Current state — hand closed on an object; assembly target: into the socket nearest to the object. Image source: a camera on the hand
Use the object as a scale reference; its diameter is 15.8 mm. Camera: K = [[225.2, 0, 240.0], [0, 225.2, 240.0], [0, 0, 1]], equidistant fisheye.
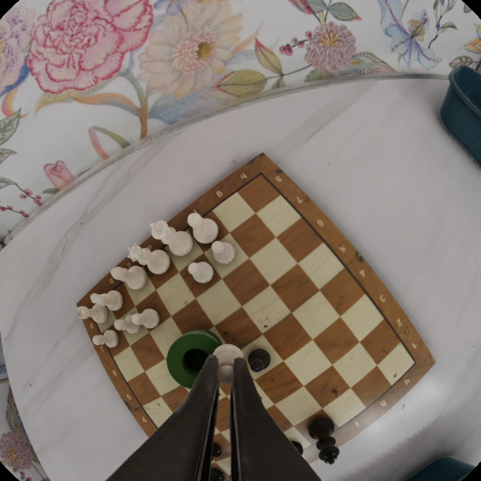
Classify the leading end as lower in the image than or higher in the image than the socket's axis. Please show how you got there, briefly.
Leading end at (227, 357), socket at (196, 362)
Gap along the axis ≈ 12.0 mm
Pushed straight in, it lands at (225, 354)
Its miss has a component of 8.8 px up in the image
Scale that way ≈ 1.68 px/mm
Offset = 8.8 / 1.68 = 5.2 mm
So: Higher

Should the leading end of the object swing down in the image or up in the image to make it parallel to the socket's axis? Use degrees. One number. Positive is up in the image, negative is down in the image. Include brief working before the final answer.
Leading end at (227, 357)
20 mm back along its center line: (226, 375)
If it were straight, that would be at (232, 365)
The difference has a component of 10.1 px down in the image
At about 2.16 px/mm, that's 10.1 / 2.16 = 4.7 mm
Its rear end leans asin(4.7 / 20) = 14° that way, so its leading end points up in the image
So: -14

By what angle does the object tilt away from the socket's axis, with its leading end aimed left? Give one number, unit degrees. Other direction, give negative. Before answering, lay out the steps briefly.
Leading end at (227, 357)
20 mm back along its center line: (226, 375)
If it were straight, that would be at (232, 365)
The difference has a component of 5.9 px left
At about 2.33 px/mm, that's 5.9 / 2.33 = 2.5 mm
Its rear end leans asin(2.5 / 20) = 7° that way, so its leading end points right
So: -7
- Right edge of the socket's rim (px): (211, 363)
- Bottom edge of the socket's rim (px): (196, 376)
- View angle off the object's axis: 23°
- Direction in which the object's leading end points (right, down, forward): [-0.03, 0.11, 0.99]
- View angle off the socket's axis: 11°
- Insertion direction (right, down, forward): [-0.16, 0.34, 0.93]
